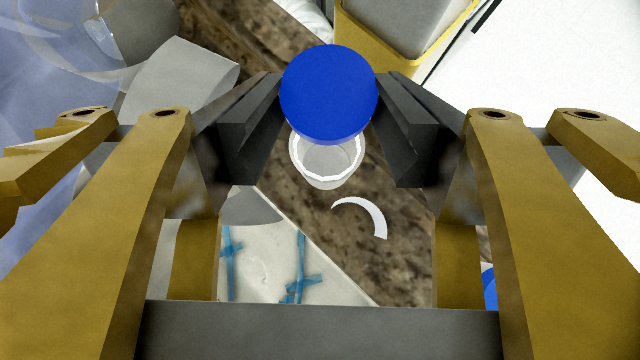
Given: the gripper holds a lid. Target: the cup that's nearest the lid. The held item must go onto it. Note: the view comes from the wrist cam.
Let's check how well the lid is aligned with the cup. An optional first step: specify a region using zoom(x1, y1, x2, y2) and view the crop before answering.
zoom(240, 40, 410, 210)
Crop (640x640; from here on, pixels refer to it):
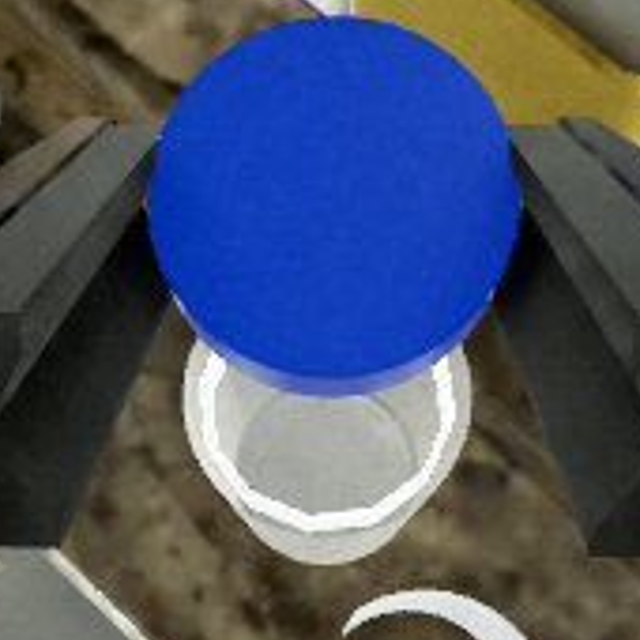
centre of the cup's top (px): [326, 398]
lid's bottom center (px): [332, 226]
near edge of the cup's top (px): [323, 525]
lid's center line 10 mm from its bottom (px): [332, 193]
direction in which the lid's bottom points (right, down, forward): [0.03, 0.08, 1.00]
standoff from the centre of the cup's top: 23 mm
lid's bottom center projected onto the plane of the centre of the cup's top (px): [330, 297]
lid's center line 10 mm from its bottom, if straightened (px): [333, 187]
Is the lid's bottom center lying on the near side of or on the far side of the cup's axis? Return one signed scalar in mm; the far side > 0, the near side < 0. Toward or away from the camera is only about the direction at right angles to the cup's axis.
16
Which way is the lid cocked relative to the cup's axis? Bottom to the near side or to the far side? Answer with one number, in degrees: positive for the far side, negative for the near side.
5
